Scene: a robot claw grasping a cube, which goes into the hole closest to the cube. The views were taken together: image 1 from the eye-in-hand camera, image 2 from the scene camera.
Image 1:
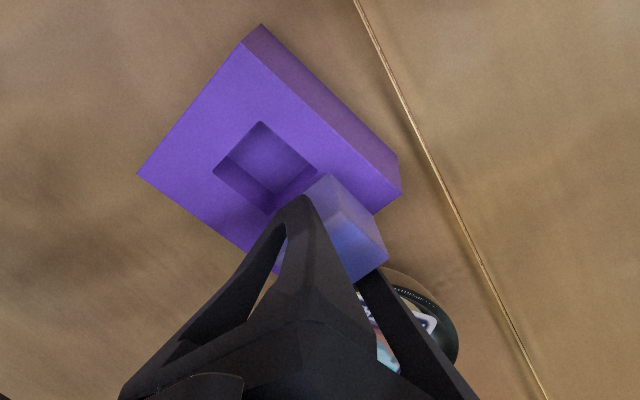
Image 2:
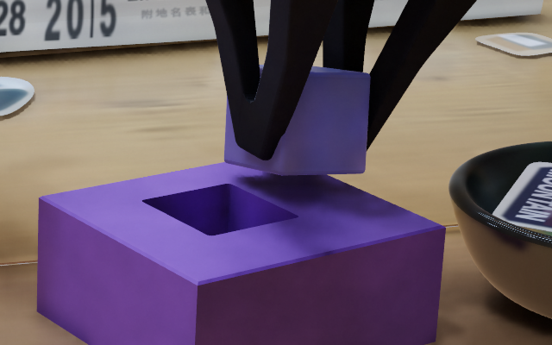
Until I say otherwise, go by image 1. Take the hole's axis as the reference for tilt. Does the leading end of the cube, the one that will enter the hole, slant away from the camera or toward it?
away
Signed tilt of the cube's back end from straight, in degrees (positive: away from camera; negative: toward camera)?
-5°
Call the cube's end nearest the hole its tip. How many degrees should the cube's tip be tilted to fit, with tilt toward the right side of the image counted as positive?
11°
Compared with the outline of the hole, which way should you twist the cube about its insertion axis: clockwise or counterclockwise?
Twist it counterclockwise.
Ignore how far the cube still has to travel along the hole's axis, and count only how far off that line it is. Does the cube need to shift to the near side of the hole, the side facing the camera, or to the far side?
near
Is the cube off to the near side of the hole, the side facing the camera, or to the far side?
far
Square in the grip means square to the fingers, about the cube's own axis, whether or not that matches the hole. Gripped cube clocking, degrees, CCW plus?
-2°
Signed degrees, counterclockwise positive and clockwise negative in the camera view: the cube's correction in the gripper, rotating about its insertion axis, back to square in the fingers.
2°
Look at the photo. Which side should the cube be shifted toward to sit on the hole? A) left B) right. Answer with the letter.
A
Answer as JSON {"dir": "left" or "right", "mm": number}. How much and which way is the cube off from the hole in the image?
{"dir": "right", "mm": 26.8}
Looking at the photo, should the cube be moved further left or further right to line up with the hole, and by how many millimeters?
Further left, 26.8 mm
